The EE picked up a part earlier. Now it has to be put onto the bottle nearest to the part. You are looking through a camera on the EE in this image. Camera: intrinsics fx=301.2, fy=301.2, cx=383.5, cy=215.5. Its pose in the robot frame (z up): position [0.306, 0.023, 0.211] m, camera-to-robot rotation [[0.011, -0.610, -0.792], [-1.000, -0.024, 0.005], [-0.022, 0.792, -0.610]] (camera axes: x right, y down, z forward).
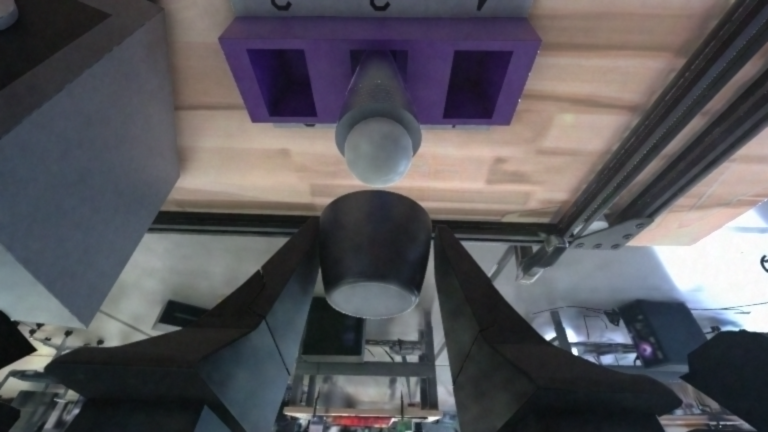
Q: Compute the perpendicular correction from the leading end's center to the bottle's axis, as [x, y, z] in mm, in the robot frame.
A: [0.2, 0.2, 0.0]
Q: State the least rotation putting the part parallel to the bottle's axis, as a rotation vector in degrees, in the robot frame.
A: [1, -3, 0]
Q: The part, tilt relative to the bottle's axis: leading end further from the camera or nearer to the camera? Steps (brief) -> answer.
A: If it were straight, the part would be seen about 55° from end-on
It's seen about 52° from end-on
Its tail end leans 55 - 52 = 3° nearer to the camera, so its leading end points further from the camera
Final answer: further
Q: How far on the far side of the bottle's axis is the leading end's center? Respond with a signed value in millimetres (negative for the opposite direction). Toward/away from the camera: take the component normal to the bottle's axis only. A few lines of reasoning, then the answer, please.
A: Leading end at (375, 228), bottle at (377, 177)
Gap along the axis ≈ 29.1 mm
Pushed straight on, it lands at (378, 177)
Its miss has a component of 0.3 px further from the camera
Scale that way ≈ 1.54 px/mm
Offset = 0.3 / 1.54 = 0.2 mm
Final answer: 0.2
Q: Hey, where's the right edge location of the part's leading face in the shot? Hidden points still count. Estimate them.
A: (431, 231)
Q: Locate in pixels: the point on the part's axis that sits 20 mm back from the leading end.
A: (373, 272)
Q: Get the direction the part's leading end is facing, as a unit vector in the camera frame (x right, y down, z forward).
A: [0.03, -0.76, 0.65]
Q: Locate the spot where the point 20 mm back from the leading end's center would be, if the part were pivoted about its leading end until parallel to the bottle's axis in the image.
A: (373, 273)
